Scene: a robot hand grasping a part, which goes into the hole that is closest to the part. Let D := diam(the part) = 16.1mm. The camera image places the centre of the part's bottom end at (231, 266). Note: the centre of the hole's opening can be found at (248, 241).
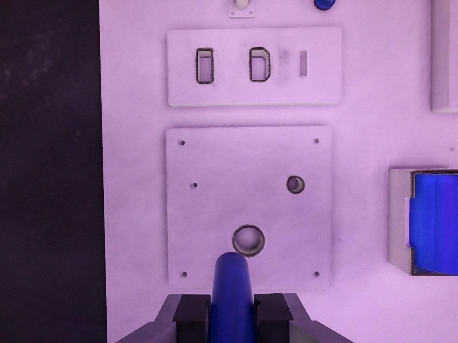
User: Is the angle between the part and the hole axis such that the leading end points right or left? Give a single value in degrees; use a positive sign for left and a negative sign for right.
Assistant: 0

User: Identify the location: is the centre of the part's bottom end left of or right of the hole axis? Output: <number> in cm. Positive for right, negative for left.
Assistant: -1.09

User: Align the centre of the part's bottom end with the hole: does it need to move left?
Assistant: no

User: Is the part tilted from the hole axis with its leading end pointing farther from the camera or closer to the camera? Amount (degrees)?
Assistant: 7° closer

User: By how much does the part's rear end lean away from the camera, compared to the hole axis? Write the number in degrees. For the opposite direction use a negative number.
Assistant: +7

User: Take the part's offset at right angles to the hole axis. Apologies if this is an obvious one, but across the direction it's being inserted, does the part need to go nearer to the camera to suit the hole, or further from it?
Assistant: further

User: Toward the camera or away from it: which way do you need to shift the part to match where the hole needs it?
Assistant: Away
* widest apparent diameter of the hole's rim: 28 px
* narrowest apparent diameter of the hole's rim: 27 px
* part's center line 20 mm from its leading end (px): (232, 295)
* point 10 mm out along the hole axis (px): (249, 246)
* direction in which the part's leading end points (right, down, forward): [0.01, -0.15, 0.99]
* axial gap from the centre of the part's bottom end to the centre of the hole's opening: 4.48 cm
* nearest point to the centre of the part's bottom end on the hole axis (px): (255, 272)
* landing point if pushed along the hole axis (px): (232, 237)
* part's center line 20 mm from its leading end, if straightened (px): (231, 289)
